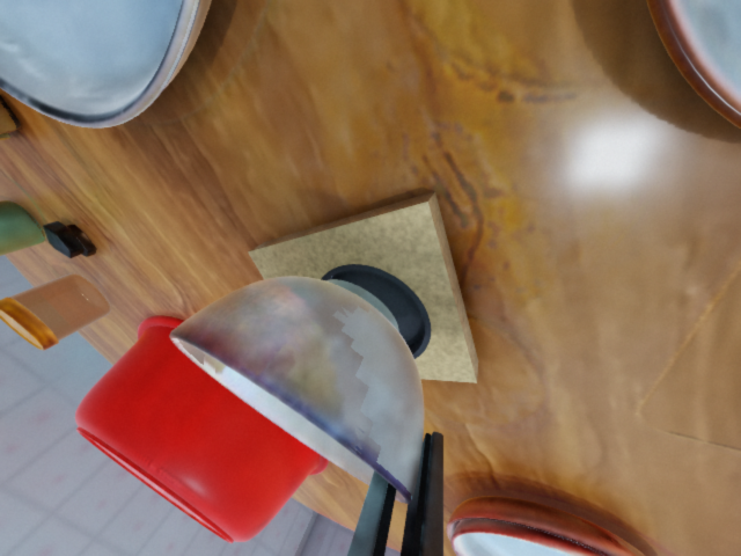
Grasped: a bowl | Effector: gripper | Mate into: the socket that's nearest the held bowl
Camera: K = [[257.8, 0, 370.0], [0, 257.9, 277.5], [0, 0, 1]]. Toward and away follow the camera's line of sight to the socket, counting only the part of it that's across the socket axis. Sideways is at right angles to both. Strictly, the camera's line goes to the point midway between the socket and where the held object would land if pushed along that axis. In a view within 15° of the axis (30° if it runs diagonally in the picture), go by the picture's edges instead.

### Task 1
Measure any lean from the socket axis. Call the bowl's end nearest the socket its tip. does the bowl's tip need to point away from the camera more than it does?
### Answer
yes

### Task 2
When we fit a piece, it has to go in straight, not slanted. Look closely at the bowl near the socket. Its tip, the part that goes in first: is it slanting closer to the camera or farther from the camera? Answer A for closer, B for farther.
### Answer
A

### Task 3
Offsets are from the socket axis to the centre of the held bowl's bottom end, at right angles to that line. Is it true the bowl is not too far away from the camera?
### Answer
Yes

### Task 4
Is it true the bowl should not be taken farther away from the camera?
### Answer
No

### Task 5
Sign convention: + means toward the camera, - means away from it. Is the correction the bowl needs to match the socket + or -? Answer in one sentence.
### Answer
The correction is -.
